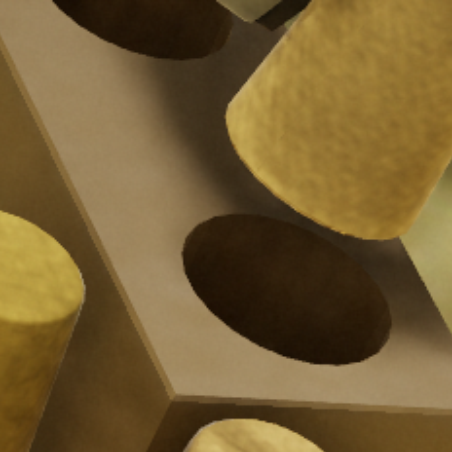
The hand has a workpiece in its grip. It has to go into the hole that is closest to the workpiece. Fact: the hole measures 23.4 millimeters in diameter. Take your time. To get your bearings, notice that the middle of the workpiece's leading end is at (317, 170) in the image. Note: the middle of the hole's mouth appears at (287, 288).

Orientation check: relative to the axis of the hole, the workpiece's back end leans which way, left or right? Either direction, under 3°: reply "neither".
right
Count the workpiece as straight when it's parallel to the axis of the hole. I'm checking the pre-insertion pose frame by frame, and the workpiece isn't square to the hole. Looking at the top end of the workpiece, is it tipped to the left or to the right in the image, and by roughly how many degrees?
To the right, about 7°
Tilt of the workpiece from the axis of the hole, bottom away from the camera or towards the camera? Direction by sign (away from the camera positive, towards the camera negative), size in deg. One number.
-7
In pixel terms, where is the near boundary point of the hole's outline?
(258, 346)
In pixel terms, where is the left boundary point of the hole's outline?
(185, 237)
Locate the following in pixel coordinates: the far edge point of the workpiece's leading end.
(337, 127)
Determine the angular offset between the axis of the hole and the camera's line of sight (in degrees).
56
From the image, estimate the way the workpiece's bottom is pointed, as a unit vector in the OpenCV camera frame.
[-0.51, 0.72, 0.46]
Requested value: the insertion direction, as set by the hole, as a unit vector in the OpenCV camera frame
[-0.38, 0.72, 0.57]
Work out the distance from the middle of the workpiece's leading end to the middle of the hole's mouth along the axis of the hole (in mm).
14.8
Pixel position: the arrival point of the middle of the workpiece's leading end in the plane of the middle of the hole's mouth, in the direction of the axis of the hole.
(263, 277)
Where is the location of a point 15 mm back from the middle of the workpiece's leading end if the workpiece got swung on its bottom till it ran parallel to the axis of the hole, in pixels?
(374, 57)
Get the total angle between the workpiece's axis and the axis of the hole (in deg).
10
